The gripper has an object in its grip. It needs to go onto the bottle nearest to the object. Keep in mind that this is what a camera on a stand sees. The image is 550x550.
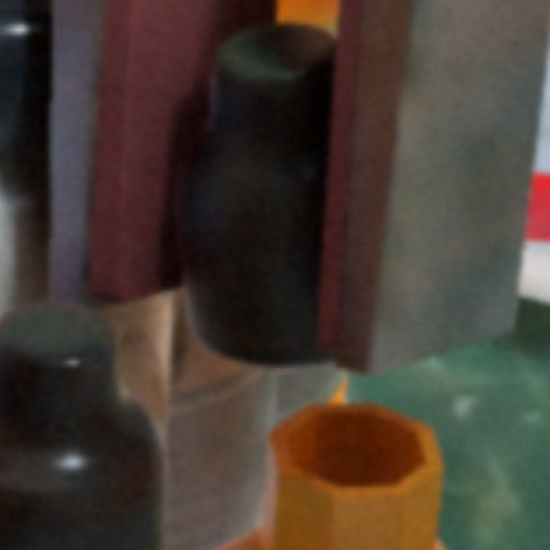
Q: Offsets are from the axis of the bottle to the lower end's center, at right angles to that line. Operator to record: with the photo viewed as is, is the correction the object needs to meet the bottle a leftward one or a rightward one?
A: Rightward

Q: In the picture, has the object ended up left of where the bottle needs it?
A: Yes

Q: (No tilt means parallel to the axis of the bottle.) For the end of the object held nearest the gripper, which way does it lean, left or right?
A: left

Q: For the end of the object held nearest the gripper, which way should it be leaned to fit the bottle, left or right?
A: right

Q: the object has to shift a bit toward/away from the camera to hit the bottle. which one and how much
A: toward, 3.0 mm

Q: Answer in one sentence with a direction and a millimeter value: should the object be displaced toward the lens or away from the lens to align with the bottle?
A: It should be displaced 3.0 mm toward the lens.

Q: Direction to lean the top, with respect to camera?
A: Toward the camera.

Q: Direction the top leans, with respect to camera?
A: Away from the camera.

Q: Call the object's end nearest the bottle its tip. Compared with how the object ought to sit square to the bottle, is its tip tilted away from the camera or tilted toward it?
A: Toward it
